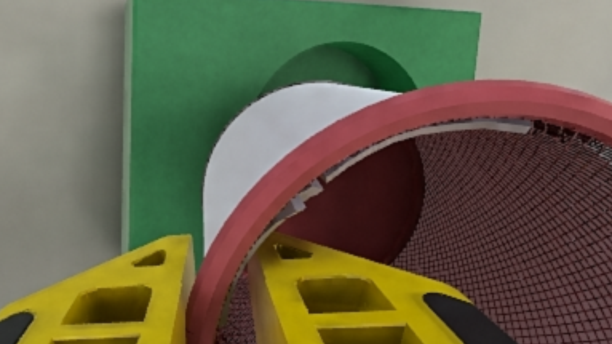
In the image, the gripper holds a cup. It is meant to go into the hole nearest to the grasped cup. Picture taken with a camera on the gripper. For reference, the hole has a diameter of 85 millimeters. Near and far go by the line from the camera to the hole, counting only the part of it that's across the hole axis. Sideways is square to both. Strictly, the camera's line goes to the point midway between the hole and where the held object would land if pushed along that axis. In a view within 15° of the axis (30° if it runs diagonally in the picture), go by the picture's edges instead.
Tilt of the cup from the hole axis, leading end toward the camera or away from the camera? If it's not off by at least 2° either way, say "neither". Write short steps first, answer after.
Leading end at [312, 192]
50 mm back along its center line: [362, 250]
If it were straight, that would be at [399, 240]
The difference has a component of 27.5 px toward the camera
At about 3.36 px/mm, that's 27.5 / 3.36 = 8.2 mm
Its back end leans asin(8.2 / 50) = 9° that way, so its leading end points away from the camera
Answer: away
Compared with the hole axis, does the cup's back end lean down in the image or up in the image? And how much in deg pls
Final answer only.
7° down
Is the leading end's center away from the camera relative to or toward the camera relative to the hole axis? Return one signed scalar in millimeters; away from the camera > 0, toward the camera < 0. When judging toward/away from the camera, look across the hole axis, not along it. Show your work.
Leading end at [312, 192], hole at [340, 142]
Gap along the axis ≈ 30.5 mm
Pushed straight in, it lands at [280, 174]
Its miss has a component of 43.7 px toward the camera
Scale that way ≈ 2.15 px/mm
Offset = 43.7 / 2.15 = 20.3 mm
Answer: -20.3
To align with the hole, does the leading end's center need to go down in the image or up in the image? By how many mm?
22.0 mm up
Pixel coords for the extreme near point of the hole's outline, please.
[253, 106]
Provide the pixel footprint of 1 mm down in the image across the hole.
2.4
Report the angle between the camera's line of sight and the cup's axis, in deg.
22
